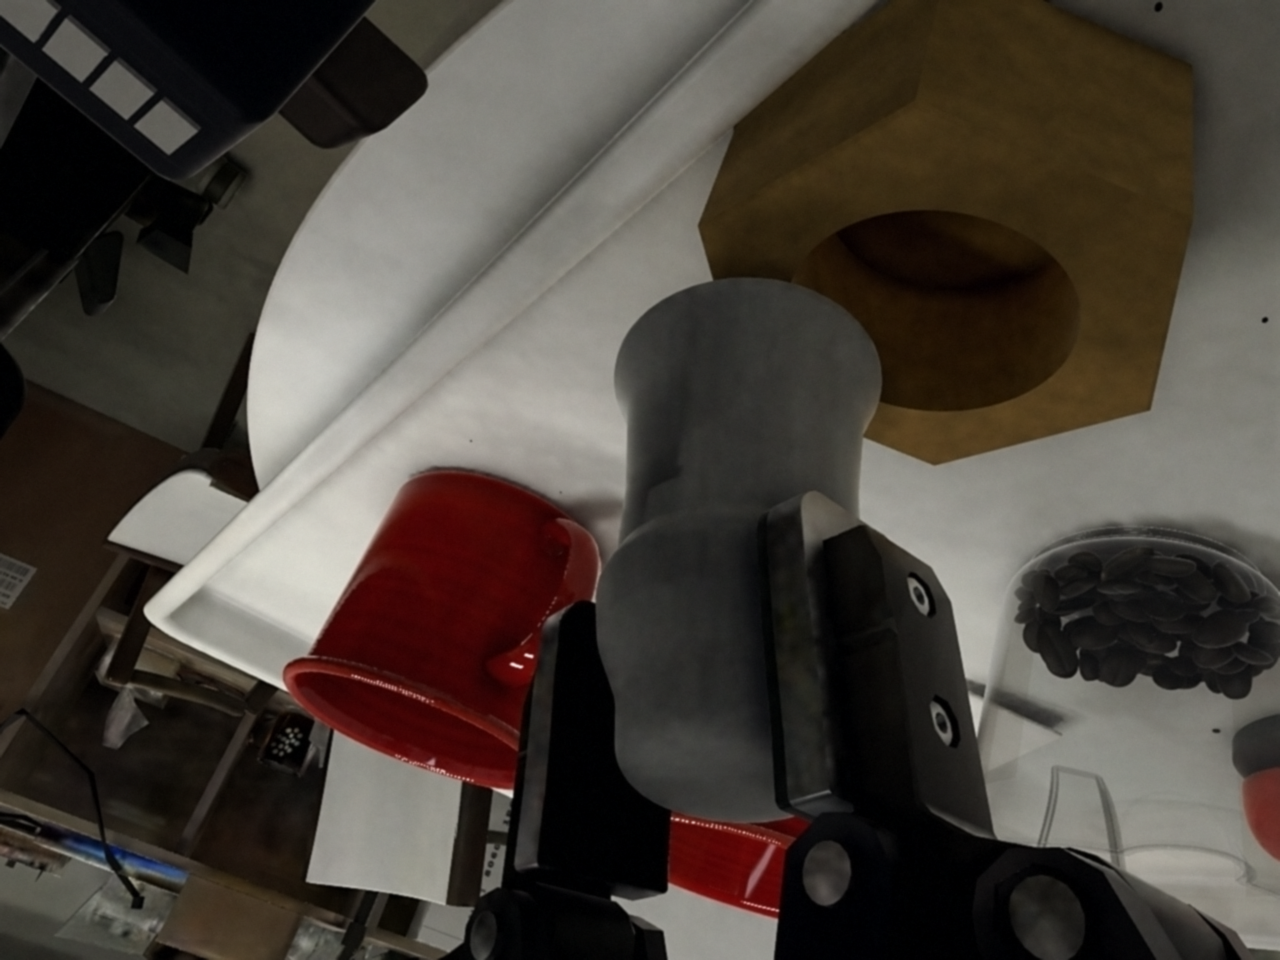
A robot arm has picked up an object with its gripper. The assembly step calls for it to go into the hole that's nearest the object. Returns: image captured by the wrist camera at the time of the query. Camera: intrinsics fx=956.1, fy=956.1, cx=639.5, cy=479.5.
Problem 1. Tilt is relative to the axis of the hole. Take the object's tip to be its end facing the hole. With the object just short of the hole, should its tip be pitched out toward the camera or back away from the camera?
Out toward the camera

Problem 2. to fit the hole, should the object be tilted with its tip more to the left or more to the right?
right

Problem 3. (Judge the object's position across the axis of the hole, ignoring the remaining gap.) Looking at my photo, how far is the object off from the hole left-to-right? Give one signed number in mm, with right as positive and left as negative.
-26.5 mm

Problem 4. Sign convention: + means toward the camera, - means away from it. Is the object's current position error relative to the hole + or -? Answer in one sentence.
The error is -.
